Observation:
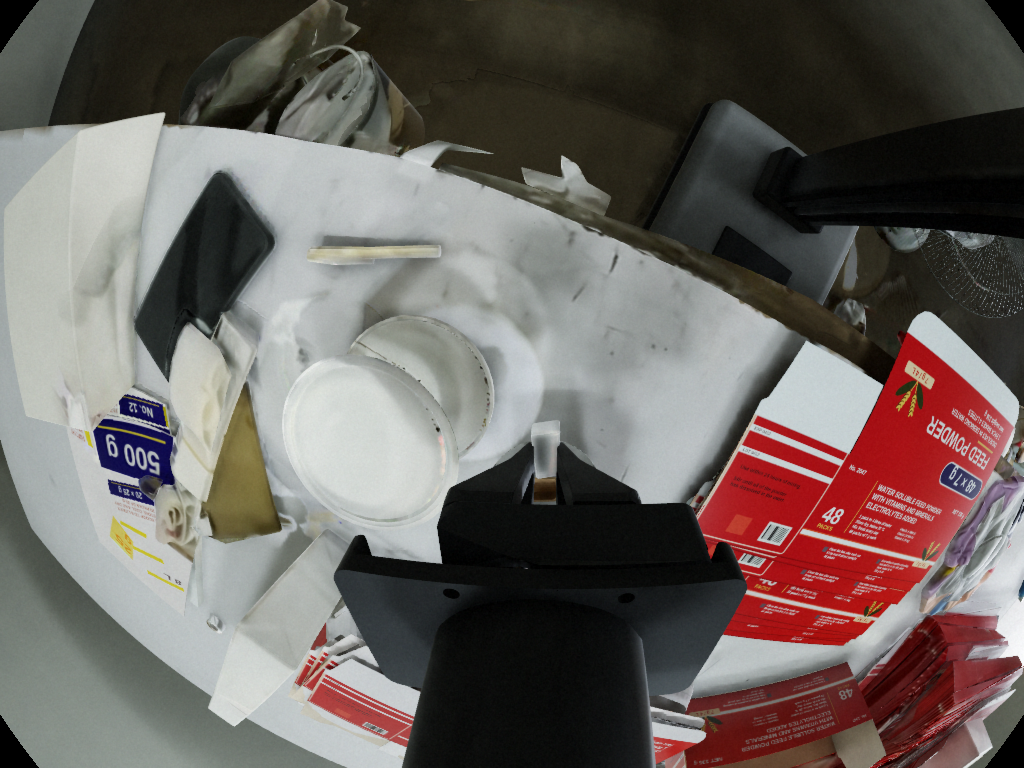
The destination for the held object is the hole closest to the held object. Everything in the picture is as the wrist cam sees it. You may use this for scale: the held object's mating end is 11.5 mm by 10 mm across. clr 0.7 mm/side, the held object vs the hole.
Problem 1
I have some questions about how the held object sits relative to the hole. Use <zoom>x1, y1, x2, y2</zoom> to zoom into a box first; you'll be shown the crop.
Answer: <zoom>500, 390, 620, 510</zoom>
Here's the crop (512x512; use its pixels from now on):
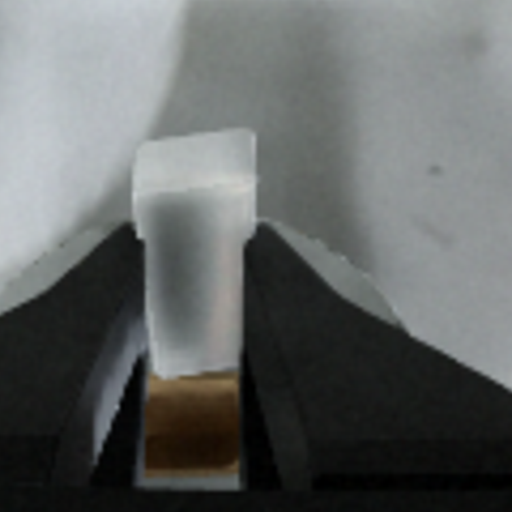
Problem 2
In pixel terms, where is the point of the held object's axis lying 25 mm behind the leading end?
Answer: (190, 170)
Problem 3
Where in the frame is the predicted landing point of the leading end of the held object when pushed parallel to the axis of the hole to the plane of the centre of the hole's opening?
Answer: (204, 418)
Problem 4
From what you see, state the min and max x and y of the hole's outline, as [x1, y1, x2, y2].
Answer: [127, 379, 240, 469]
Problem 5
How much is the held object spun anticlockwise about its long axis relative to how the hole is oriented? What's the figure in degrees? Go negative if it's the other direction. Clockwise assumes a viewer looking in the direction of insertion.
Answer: +2
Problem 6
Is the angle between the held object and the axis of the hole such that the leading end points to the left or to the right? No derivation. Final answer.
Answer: Left
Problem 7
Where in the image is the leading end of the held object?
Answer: (196, 352)
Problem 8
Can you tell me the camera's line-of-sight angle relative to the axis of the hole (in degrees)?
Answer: 23°
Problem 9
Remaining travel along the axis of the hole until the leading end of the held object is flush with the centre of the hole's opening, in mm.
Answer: 18.5 mm
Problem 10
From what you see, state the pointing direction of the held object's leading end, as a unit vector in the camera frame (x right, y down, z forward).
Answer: [0.07, 0.86, 0.51]
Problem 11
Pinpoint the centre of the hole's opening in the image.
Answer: (184, 424)
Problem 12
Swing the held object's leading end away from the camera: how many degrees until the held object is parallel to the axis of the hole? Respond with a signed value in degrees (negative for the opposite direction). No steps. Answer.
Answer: +21
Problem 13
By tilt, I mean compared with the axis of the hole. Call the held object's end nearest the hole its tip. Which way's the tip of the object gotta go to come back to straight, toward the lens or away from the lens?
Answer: Away
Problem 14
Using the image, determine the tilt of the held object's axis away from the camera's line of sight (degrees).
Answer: 47°
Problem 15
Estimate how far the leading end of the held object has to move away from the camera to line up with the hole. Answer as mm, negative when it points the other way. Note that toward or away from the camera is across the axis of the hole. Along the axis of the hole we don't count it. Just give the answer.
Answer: -0.4
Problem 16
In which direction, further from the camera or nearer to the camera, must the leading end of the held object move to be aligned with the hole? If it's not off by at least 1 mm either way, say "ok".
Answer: ok
